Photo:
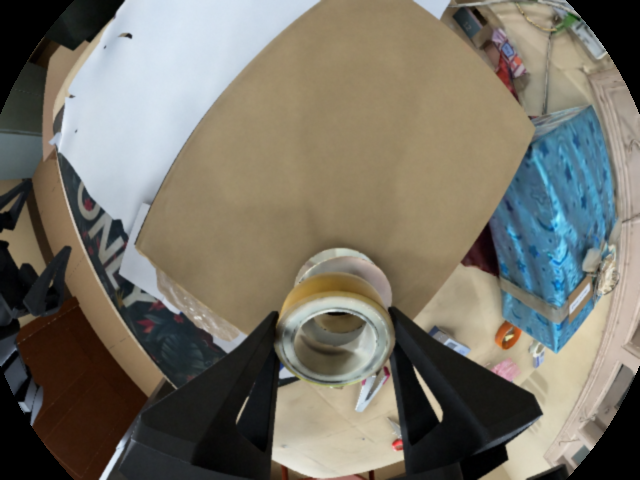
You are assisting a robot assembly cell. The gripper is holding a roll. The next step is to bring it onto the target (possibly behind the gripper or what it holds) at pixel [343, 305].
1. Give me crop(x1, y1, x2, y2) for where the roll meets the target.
crop(230, 170, 460, 400)
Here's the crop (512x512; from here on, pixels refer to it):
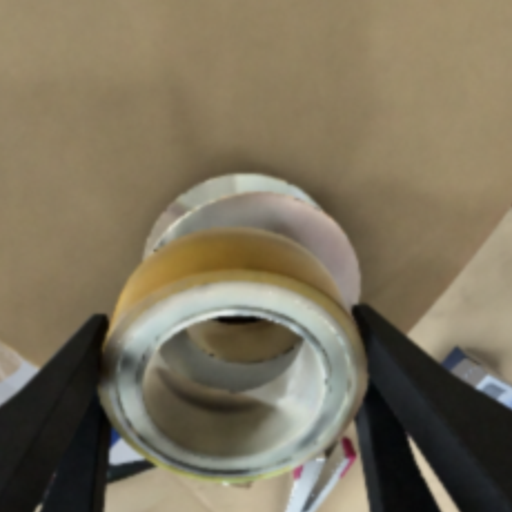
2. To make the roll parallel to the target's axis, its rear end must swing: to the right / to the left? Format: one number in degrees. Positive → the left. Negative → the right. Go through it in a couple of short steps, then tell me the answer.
Leading end at [230, 333]
20 mm back along its center line: [233, 385]
If it were straight, that would be at [240, 385]
The difference has a component of 6.2 px to the left
At about 5.25 px/mm, that's 6.2 / 5.25 = 1.2 mm
Its rear end leans asin(1.2 / 20) = 3° that way, so its leading end points to the right
Answer: -3
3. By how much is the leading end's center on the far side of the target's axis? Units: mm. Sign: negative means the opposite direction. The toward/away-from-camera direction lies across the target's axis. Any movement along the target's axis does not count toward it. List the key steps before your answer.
Leading end at [230, 333], target at [252, 301]
Gap along the axis ≈ 7.4 mm
Pushed straight on, it lands at [227, 317]
Its miss has a component of 9.5 px further from the camera
Scale that way ≈ 3.67 px/mm
Offset = 9.5 / 3.67 = 2.6 mm
Answer: 2.6
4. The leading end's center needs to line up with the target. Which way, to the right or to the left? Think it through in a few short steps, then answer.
Leading end at [230, 333], target at [252, 301]
Gap along the axis ≈ 7.4 mm
Pushed straight on, it lands at [227, 317]
Its miss has a component of 28.0 px to the left
Scale that way ≈ 4.25 px/mm
Offset = 28.0 / 4.25 = 6.6 mm
Answer: right
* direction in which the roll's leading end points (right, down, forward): [0.02, -0.20, 0.98]
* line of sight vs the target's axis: 28°
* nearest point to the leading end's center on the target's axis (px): [256, 316]
